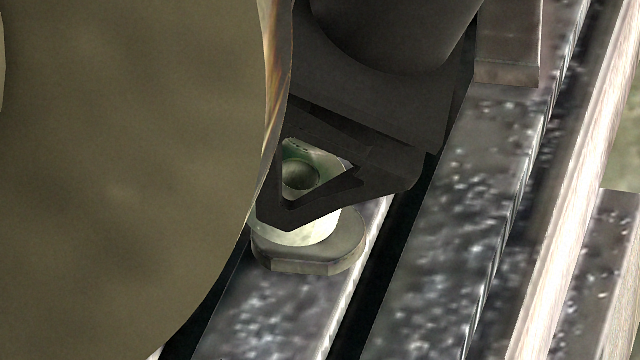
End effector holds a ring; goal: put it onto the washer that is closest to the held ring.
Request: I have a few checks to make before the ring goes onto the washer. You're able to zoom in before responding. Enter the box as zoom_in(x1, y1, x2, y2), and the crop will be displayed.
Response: zoom_in(190, 60, 490, 360)
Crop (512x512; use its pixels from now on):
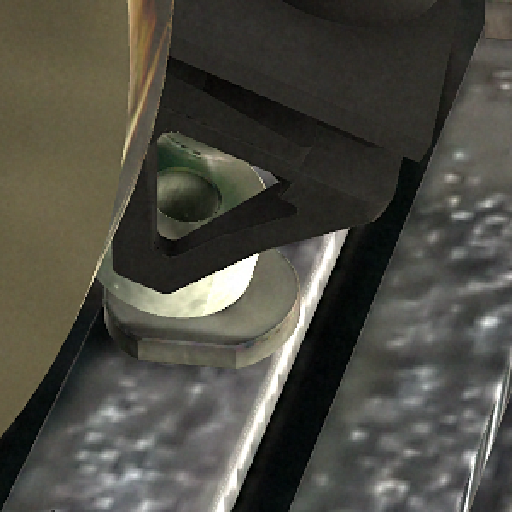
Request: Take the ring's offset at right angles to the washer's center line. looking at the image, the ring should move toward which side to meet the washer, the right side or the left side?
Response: the right side
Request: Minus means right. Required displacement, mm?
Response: -7.5 mm
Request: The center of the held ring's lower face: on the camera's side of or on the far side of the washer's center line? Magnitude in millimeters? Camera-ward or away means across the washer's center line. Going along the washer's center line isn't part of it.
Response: 3.0 mm to the far side
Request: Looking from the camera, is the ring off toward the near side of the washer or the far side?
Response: Far side
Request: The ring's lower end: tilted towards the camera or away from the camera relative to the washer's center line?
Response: Away
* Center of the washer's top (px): (201, 289)
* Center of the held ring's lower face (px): (168, 254)
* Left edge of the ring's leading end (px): (82, 245)
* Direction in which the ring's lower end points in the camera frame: [-0.19, 0.67, 0.71]
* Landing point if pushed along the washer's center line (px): (169, 282)
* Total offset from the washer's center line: 8.1 mm
